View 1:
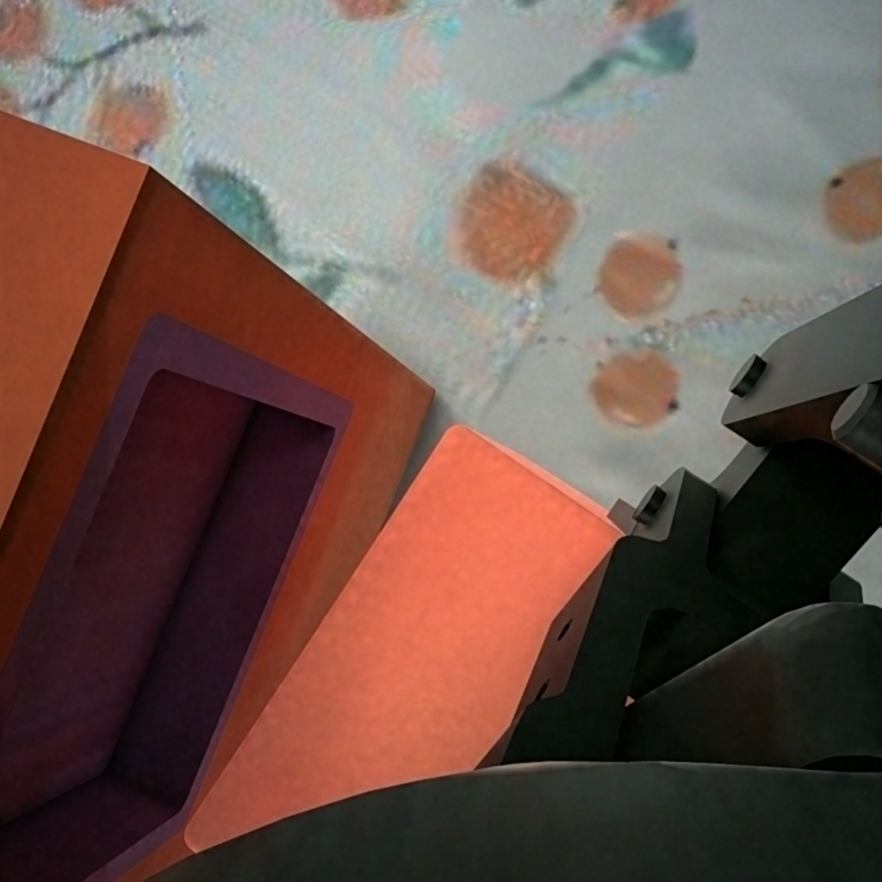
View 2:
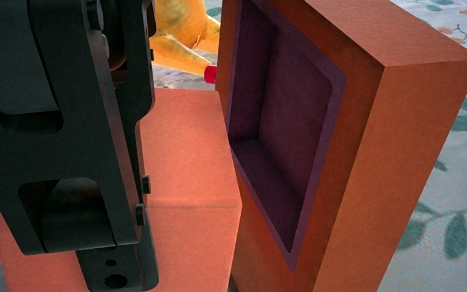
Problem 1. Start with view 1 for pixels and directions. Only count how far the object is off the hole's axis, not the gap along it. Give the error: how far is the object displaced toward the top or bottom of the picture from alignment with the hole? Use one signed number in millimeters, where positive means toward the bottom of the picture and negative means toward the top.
-18 mm

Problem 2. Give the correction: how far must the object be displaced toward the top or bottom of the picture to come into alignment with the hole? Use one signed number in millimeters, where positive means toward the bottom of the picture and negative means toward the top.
+18 mm

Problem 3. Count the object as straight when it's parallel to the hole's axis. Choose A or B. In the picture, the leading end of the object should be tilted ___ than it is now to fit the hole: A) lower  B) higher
A

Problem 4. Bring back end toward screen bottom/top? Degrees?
Toward screen top, 12°

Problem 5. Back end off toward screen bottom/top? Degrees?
Toward screen bottom, 12°

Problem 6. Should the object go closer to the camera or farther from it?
Closer
